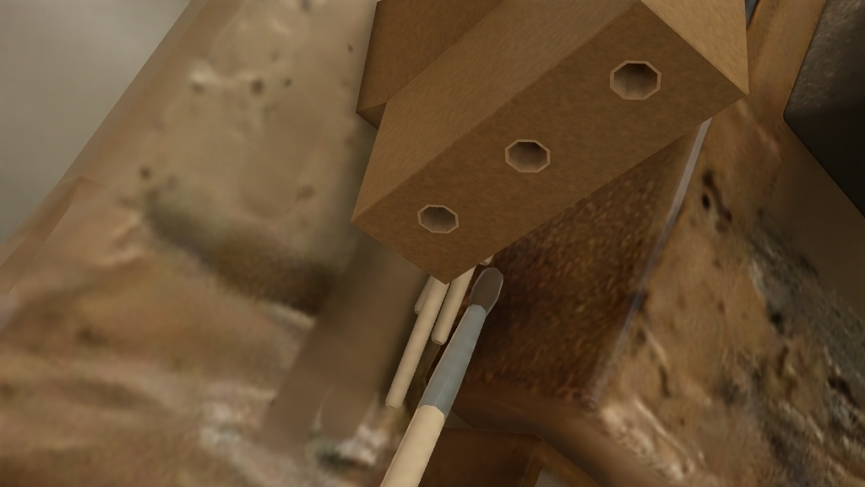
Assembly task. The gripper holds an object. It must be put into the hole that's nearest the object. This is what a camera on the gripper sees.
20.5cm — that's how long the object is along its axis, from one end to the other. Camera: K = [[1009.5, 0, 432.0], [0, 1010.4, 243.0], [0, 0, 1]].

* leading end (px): [496, 267]
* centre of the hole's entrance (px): [527, 156]
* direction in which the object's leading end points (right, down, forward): [0.29, -0.53, 0.79]
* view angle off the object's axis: 37 degrees
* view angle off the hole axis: 44 degrees
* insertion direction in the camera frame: [0.17, -0.75, 0.64]
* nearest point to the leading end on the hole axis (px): [510, 262]
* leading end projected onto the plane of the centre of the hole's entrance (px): [514, 161]
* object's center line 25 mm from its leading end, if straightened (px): [481, 353]

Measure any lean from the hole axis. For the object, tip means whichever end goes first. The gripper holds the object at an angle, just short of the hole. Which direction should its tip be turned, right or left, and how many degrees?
Left, 8 degrees

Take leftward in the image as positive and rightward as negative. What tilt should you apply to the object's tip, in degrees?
8°

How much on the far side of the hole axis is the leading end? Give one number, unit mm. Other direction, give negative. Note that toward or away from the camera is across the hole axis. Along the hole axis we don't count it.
2.7

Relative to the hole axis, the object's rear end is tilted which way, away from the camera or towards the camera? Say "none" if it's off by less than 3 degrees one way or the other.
towards

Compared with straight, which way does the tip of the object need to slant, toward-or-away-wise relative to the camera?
Toward the camera
